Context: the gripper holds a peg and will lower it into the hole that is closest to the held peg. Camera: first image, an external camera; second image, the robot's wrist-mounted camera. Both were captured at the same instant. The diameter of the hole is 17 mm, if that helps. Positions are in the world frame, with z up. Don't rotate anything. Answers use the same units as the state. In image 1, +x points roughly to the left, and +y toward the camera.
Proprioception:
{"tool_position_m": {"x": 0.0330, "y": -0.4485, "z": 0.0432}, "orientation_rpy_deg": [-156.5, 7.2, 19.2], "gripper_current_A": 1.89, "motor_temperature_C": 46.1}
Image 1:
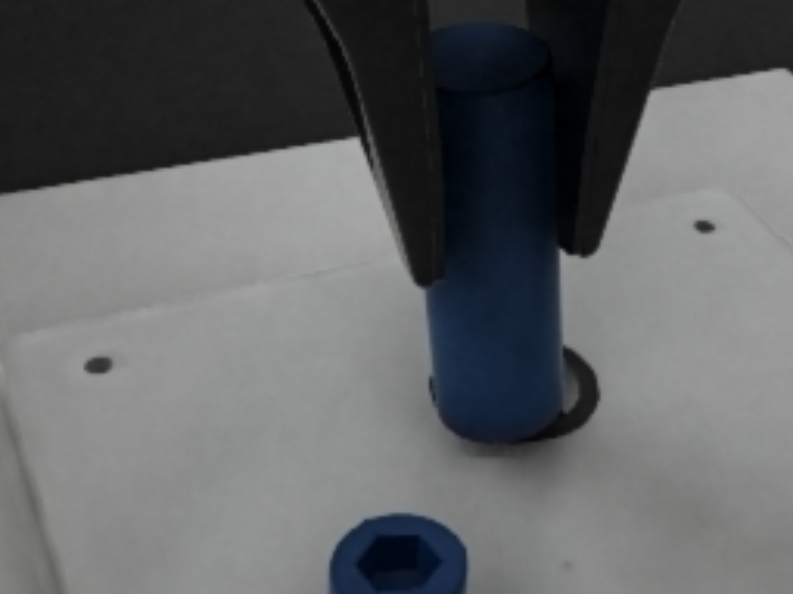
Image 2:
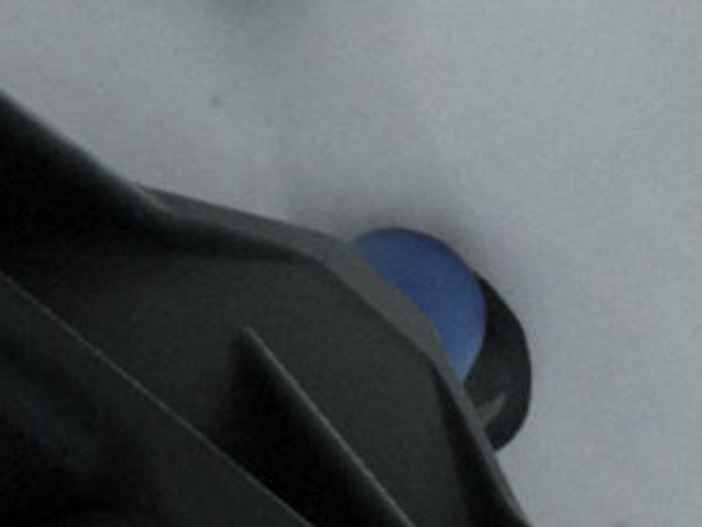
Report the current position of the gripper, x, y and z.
{"x": 0.0330, "y": -0.4485, "z": 0.0432}
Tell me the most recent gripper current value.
1.89 A
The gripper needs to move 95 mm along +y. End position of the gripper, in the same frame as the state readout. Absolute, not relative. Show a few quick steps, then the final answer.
Now at {"x": 0.0330, "y": -0.4485, "z": 0.0432}
Move by {"x": 0.0000, "y": 0.0950, "z": 0.0000}
x: 0.0330 + 0.0000 = 0.0330
y: -0.4485 + 0.0950 = -0.3535
z: 0.0432 + 0.0000 = 0.0432
Final answer: {"x": 0.0330, "y": -0.3535, "z": 0.0432}
